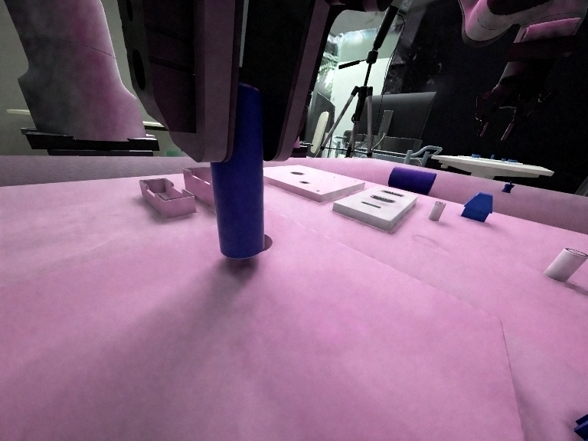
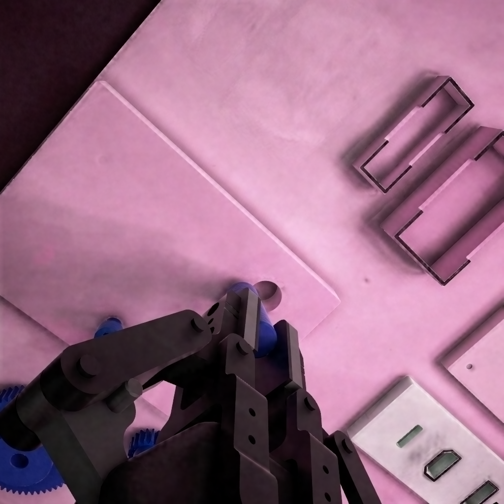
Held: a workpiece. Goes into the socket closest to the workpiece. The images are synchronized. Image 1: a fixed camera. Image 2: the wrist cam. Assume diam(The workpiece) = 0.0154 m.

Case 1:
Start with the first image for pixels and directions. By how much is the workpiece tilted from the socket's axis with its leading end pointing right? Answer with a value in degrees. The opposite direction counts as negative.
3
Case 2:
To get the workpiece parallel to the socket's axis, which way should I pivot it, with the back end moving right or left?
right
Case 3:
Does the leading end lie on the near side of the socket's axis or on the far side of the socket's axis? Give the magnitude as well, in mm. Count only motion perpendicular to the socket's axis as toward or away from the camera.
11.0 mm to the near side
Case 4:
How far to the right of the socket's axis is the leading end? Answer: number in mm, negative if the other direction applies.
-4.0
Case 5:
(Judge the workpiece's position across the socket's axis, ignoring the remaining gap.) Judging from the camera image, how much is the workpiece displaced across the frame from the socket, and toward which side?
4.0 mm toward the left
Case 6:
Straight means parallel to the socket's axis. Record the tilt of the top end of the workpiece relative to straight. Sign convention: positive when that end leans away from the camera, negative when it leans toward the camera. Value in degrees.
4°
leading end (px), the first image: (243, 248)
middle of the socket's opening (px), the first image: (253, 241)
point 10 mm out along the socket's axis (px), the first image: (253, 220)
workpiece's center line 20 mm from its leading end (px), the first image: (239, 194)
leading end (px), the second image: (241, 297)
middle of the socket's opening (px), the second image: (264, 296)
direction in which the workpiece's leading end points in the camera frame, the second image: [-0.14, -0.26, 0.96]
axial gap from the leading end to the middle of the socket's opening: 4.1 mm
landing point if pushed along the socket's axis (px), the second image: (240, 293)
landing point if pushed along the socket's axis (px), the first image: (243, 257)
